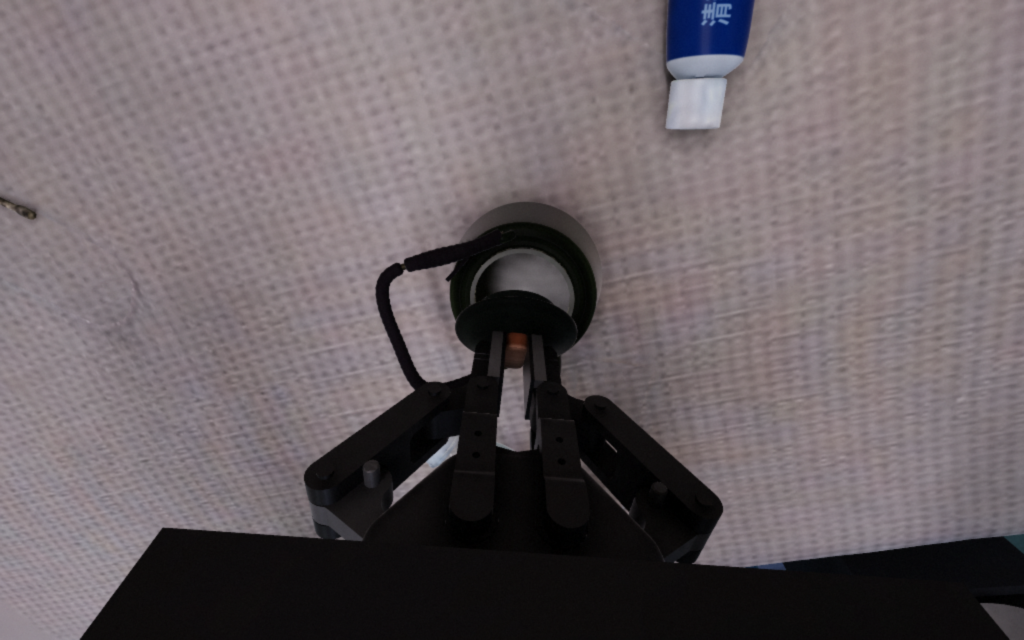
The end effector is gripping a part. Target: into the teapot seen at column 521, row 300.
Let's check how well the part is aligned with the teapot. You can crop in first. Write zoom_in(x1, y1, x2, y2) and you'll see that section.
zoom_in(420, 220, 590, 390)
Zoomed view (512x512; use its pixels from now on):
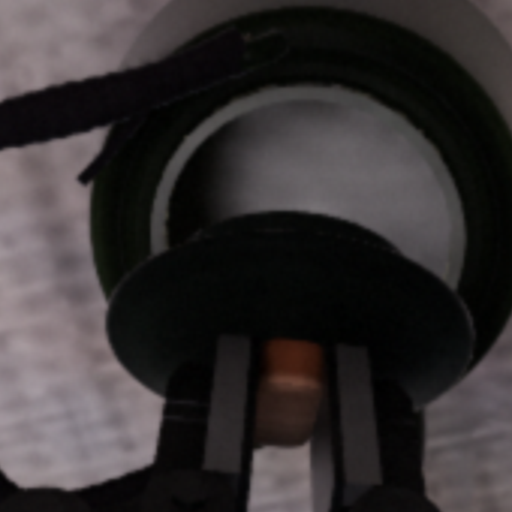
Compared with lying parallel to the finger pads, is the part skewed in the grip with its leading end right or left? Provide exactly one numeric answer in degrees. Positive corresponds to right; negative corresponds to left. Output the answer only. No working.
0
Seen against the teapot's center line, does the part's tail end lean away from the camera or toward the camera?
Away
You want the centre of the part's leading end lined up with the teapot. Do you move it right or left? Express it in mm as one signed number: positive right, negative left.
1.0
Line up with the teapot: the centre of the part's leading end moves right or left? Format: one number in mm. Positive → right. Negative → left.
1.0
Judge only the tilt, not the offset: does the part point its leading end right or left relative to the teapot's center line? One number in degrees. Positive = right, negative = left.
-7
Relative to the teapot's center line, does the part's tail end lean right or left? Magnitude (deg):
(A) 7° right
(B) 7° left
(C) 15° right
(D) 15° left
A
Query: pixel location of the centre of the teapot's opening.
(306, 242)
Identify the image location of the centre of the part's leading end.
(292, 281)
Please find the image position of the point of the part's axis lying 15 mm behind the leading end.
(287, 357)
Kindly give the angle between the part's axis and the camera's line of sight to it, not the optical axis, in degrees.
57
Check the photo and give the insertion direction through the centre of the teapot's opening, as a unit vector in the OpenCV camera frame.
[0.08, -0.36, 0.93]
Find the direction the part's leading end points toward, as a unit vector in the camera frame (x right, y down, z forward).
[0.06, -0.85, 0.53]
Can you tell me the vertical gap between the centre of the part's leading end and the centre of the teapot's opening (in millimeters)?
21.8
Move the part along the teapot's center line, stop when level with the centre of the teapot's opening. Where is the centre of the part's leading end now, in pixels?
(301, 241)
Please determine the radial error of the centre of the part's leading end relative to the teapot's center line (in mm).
1.0
